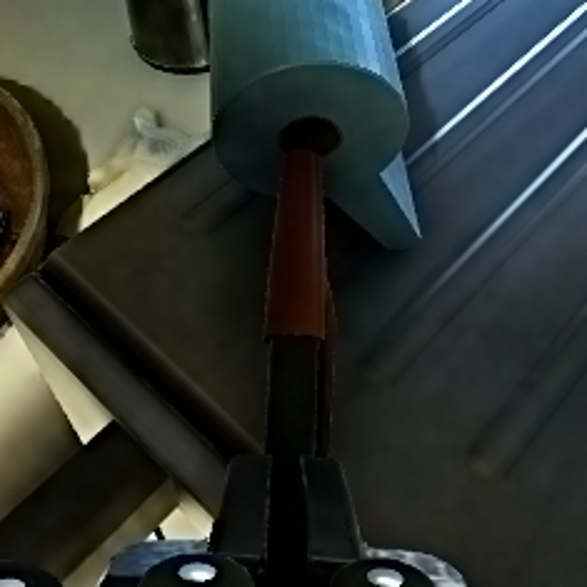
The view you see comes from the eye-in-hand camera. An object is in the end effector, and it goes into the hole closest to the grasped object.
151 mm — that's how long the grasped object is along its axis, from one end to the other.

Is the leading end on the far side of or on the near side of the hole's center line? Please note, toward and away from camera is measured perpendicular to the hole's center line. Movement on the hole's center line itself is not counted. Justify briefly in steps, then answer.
Leading end at (302, 156), hole at (310, 138)
Gap along the axis ≈ 2.3 mm
Pushed straight in, it lands at (301, 147)
Its miss has a component of 7.5 px to the far side
Scale that way ≈ 3.43 px/mm
Offset = 7.5 / 3.43 = 2.2 mm
So: far side

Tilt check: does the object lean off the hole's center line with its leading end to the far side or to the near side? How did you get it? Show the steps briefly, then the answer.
If it were straight, the object would be seen about 49° from end-on
It's seen about 63° from end-on
Its tail end leans 63 - 49 = 14° to the far side, so its leading end points to the near side
So: near side

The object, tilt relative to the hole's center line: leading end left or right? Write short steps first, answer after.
Leading end at (302, 156)
50 mm back along its center line: (290, 415)
If it were straight, that would be at (329, 394)
The difference has a component of 43.9 px left
At about 6.07 px/mm, that's 43.9 / 6.07 = 7.2 mm
Its tail end leans asin(7.2 / 50) = 8° that way, so its leading end points right
So: right

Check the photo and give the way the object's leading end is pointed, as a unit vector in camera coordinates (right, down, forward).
[0.05, -0.92, 0.38]

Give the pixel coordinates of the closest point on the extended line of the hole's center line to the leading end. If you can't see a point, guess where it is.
(311, 147)
